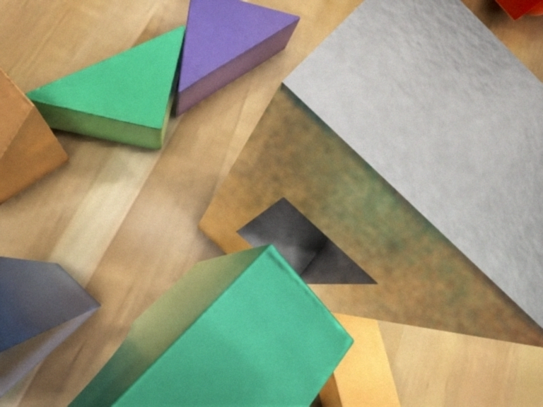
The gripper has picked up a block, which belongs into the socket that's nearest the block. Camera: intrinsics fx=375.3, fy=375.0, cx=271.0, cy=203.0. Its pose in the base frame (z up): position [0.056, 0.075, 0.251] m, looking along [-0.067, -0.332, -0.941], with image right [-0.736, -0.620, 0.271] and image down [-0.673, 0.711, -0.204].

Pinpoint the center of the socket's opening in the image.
(290, 251)
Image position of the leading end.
(259, 291)
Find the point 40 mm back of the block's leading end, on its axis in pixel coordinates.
(174, 384)
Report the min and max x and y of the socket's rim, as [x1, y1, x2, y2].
[235, 196, 378, 284]
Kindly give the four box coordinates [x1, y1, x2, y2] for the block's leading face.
[198, 241, 356, 340]
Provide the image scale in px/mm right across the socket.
2.5
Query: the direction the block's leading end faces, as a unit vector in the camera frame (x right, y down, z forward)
[0.64, -0.61, 0.46]
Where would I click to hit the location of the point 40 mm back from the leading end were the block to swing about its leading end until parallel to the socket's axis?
(181, 389)
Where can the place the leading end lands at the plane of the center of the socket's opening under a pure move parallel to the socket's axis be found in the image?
(294, 247)
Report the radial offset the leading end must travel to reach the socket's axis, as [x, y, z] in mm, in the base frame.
[-1.4, 0.0, -8.3]
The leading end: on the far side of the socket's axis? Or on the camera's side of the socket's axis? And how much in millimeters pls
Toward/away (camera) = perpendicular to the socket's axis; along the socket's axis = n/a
camera's side, 8 mm
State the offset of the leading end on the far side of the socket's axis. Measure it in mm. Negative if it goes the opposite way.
-8
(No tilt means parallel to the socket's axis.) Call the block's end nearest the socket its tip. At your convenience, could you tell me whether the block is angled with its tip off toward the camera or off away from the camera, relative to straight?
Away
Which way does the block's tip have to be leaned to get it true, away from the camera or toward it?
Toward
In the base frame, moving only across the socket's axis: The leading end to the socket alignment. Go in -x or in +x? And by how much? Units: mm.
-x, 1 mm
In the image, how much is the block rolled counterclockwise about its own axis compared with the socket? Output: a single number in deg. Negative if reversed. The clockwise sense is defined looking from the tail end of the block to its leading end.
-7
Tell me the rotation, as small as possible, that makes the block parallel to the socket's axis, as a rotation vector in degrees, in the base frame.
[-8, 0, 5]
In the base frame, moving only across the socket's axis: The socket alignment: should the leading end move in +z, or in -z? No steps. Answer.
-z
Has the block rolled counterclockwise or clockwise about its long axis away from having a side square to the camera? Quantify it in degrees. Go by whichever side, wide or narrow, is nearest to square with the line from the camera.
clockwise, 17°
